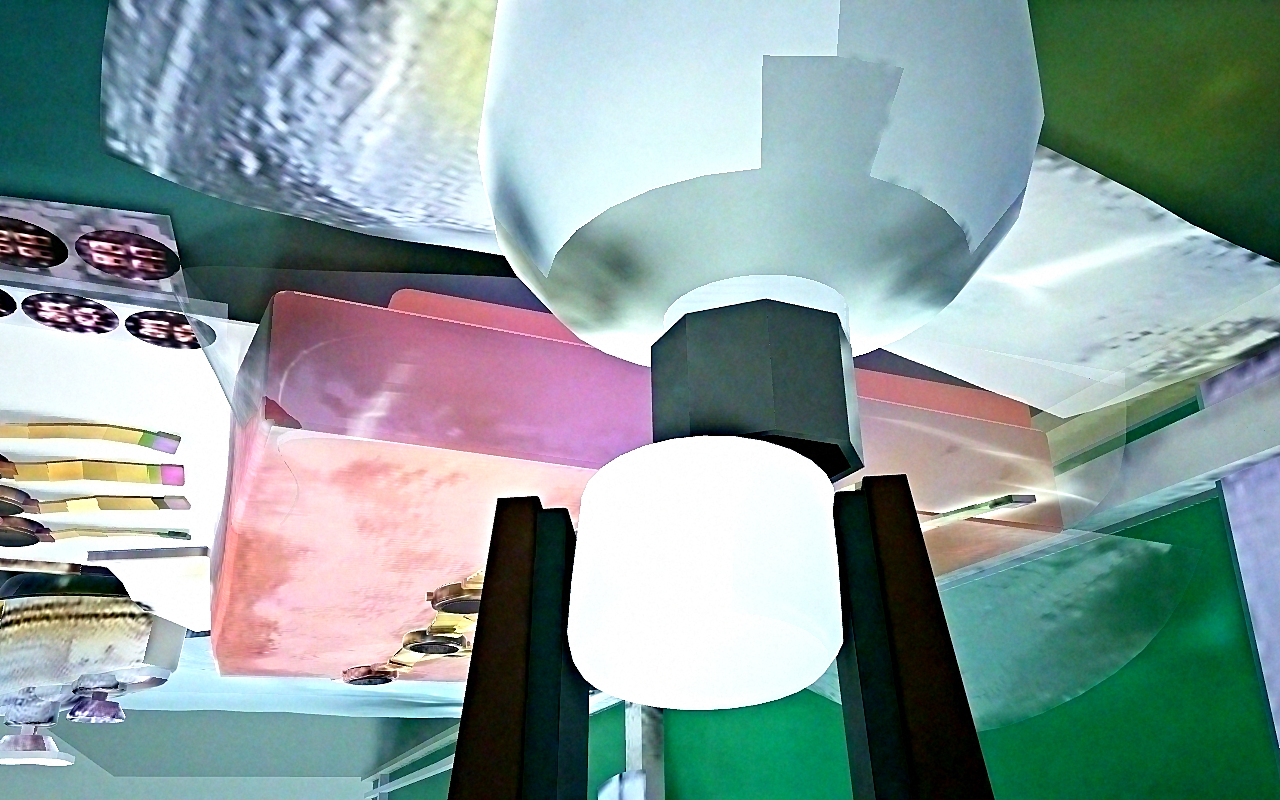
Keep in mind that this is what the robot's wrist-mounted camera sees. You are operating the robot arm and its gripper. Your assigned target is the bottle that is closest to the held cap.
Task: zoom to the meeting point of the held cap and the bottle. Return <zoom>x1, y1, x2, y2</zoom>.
<zoom>340, 190, 950, 800</zoom>
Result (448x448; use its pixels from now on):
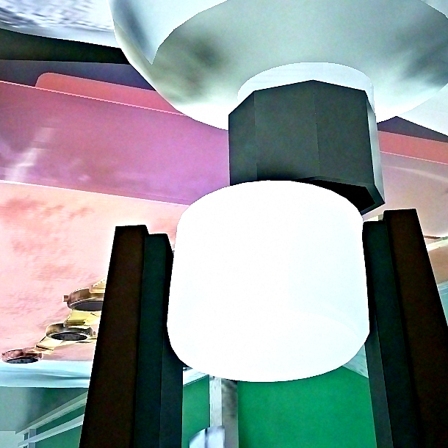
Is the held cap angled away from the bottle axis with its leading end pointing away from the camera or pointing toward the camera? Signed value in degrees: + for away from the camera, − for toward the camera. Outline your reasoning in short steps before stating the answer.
If it were straight, the held cap would be seen about 73° from end-on
It's seen about 59° from end-on
Its back end leans 73 - 59 = 14° toward the camera, so its leading end points away from the camera
So: 14
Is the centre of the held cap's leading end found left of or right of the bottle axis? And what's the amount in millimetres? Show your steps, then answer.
Leading end at x=269, y=232, bottle at x=308, y=203
Gap along the axis ≈ 4.1 mm
Pushed straight on, it lands at x=268, y=206
Its miss has a component of 40.5 px left
Scale that way ≈ 6.59 px/mm
Offset = 40.5 / 6.59 = 6.1 mm
So: left, 6.1 mm
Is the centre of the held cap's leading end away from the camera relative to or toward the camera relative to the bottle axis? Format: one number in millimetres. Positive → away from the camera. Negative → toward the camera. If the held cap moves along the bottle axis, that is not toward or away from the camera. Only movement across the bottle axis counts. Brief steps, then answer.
Leading end at x=269, y=232, bottle at x=308, y=203
Gap along the axis ≈ 4.1 mm
Pushed straight on, it lands at x=268, y=206
Its miss has a component of 1.0 px away from the camera
Scale that way ≈ 2.13 px/mm
Offset = 1.0 / 2.13 = 0.5 mm
So: 0.5
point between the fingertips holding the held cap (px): x=267, y=265
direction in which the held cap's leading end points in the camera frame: [0.00, -0.81, 0.59]
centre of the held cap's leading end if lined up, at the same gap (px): x=310, y=229
